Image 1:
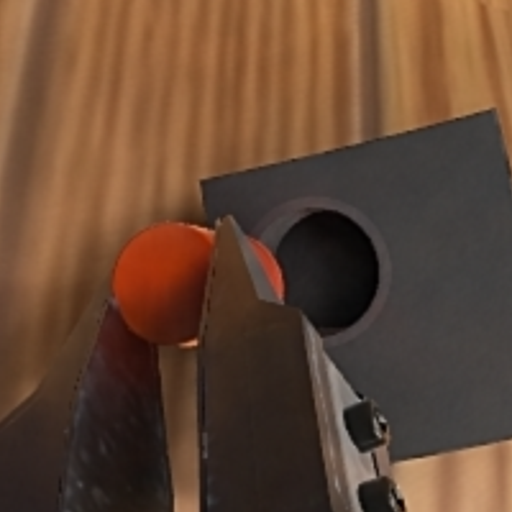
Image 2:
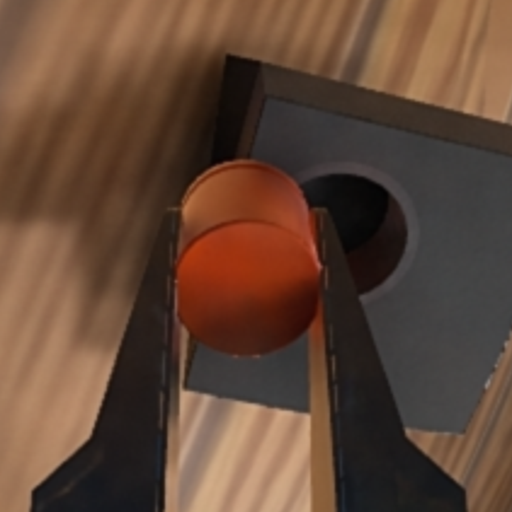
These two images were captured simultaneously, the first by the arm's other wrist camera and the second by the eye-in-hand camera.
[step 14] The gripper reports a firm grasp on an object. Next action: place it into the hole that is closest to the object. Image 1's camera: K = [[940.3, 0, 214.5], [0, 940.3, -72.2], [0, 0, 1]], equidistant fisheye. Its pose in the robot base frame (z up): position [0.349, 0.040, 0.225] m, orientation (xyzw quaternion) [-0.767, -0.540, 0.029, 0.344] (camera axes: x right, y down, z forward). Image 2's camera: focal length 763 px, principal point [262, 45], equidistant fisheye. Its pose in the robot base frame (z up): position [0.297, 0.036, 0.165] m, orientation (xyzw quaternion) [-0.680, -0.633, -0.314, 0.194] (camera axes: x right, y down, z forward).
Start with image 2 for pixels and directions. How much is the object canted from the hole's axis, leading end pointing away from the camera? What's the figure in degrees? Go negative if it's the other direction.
+5
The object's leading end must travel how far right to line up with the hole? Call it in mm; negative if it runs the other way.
+12
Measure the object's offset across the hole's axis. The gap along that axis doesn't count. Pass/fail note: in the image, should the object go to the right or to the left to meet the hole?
To the right
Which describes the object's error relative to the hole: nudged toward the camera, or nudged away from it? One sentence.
It's nudged toward the camera.
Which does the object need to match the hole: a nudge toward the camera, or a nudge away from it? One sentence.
It needs a nudge away from the camera.
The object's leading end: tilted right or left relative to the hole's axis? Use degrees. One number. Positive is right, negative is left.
-1
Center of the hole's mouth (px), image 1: [313, 273]
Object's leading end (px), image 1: [228, 289]
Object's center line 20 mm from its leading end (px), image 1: [178, 285]
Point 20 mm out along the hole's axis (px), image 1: [280, 279]
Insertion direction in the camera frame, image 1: [0.31, 0.30, 0.90]
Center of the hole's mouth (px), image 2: [337, 239]
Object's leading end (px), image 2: [244, 221]
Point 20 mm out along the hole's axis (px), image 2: [357, 312]
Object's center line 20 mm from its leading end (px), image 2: [246, 278]
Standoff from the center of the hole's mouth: 1 mm
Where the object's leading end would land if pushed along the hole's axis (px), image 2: [244, 219]
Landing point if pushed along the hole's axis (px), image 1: [229, 289]
